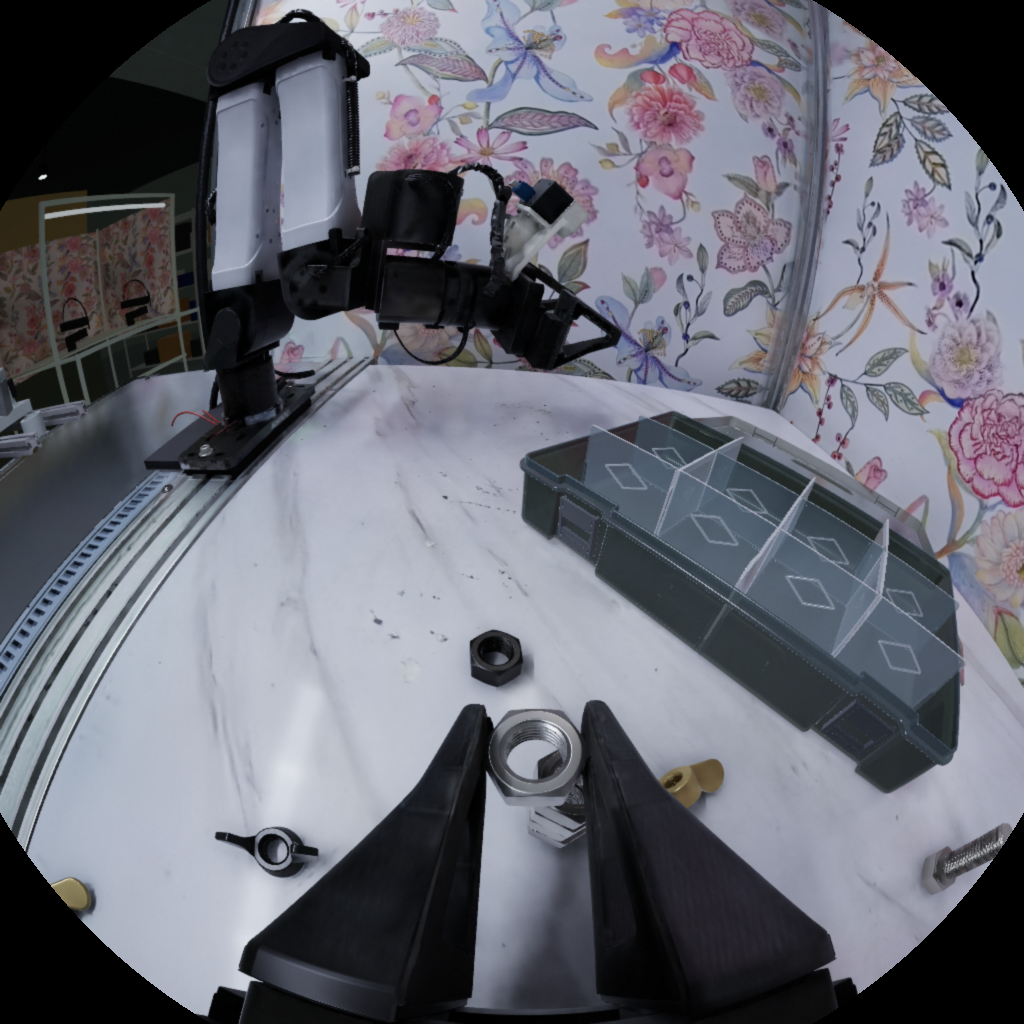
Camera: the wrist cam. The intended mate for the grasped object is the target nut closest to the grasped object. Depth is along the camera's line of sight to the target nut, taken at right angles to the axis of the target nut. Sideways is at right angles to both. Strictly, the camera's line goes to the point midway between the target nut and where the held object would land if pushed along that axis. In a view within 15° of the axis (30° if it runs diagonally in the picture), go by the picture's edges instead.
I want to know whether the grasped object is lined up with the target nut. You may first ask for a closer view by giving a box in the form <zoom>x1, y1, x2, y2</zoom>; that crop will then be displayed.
<zoom>420, 650, 700, 930</zoom>
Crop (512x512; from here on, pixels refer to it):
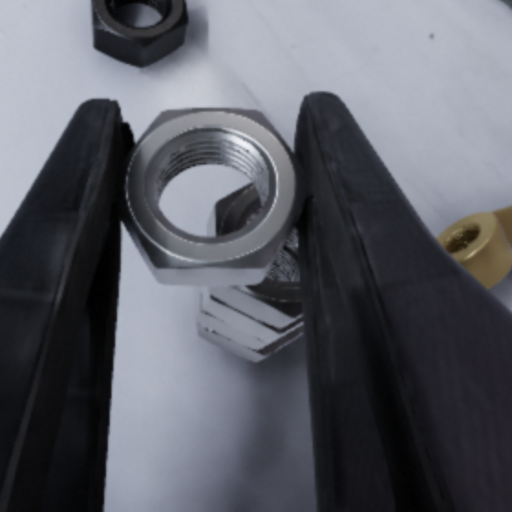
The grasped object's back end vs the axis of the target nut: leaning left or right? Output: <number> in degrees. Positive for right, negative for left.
-5
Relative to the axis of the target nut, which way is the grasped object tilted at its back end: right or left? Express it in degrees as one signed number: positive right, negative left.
-5
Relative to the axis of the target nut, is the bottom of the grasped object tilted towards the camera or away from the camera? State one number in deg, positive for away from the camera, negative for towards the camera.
4
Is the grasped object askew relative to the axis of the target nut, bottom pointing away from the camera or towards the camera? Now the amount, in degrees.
4° away
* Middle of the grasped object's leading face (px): (209, 211)
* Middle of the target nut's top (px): (289, 236)
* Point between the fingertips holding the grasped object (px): (209, 136)
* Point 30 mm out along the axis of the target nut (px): (340, 163)
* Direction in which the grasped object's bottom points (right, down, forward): [0.03, 0.81, 0.59]
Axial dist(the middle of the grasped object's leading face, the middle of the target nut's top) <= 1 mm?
No
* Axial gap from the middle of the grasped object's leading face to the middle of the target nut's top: 11 mm
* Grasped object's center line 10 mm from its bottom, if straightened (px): (219, 187)
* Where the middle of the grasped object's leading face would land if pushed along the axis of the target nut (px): (200, 233)
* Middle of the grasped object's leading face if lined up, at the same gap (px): (305, 214)
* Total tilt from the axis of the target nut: 7°
